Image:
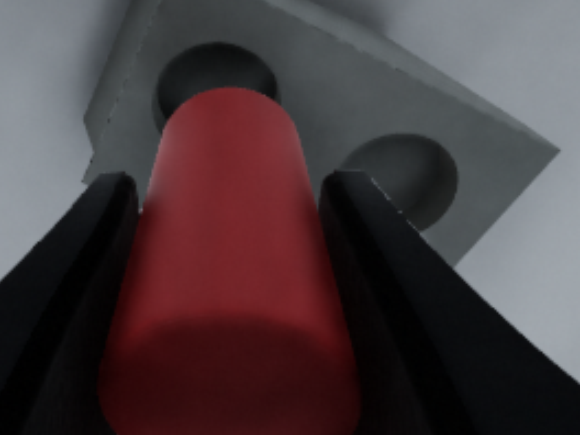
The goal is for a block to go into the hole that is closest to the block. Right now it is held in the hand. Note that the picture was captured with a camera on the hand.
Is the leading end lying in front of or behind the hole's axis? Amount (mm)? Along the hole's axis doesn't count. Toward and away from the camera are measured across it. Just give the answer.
4.2 mm behind
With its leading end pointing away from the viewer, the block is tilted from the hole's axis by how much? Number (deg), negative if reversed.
-2
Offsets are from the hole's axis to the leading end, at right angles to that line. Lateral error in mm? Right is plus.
2.7 mm
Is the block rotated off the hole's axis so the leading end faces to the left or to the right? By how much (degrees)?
1° right
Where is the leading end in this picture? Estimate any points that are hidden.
(229, 151)
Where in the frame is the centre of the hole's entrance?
(215, 107)
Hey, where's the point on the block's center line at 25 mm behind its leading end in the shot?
(228, 222)
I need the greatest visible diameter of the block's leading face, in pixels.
139
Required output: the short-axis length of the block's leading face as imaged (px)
122
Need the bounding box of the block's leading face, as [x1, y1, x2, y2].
[160, 85, 299, 209]
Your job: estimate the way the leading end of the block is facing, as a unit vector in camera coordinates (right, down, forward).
[0.10, -0.48, 0.87]
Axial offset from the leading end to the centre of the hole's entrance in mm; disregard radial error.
14.7 mm
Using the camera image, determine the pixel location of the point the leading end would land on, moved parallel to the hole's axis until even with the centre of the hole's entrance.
(228, 124)
